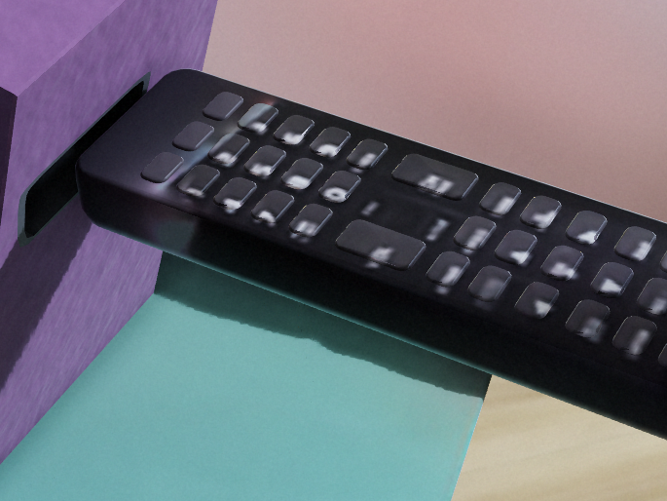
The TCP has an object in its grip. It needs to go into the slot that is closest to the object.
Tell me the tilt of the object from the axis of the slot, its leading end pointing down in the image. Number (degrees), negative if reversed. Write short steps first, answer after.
Leading end at (124, 140)
50 mm back along its center line: (320, 209)
If it were straight, that would be at (316, 244)
The difference has a component of 31.5 px up in the image
At about 4.64 px/mm, that's 31.5 / 4.64 = 6.8 mm
Its back end leans asin(6.8 / 50) = 8° that way, so its leading end points down in the image
So: 8

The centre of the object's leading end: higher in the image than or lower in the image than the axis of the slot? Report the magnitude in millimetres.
Higher, 8.3 mm

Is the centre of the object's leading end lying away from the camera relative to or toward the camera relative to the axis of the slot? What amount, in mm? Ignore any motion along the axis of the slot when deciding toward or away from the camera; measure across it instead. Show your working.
Leading end at (124, 140), slot at (83, 161)
Gap along the axis ≈ 3.8 mm
Pushed straight in, it lands at (109, 133)
Its miss has a component of 9.8 px away from the camera
Scale that way ≈ 1.44 px/mm
Offset = 9.8 / 1.44 = 6.8 mm
So: Away, 6.8 mm

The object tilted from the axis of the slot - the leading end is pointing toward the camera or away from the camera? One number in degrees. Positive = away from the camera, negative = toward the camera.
10
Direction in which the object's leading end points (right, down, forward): [-0.86, -0.30, 0.41]
